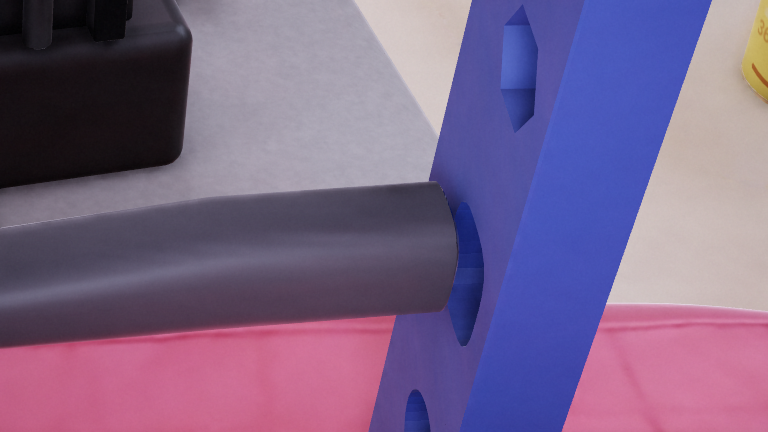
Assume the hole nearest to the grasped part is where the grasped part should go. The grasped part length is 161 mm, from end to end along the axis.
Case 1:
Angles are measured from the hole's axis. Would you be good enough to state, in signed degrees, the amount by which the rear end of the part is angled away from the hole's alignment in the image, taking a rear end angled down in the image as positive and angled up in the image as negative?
+2.0°
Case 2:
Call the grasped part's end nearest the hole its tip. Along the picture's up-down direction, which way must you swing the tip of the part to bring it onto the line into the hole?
Downward
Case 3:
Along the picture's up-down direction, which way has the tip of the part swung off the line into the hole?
Upward
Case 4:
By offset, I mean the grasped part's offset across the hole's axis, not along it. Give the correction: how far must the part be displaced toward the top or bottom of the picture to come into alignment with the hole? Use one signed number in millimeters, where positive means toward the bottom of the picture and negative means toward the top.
+6 mm
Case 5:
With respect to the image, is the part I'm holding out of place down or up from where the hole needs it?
up
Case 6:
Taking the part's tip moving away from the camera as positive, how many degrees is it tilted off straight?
2.9°
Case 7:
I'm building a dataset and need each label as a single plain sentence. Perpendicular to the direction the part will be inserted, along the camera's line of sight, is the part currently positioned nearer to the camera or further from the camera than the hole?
It is positioned further from the camera.
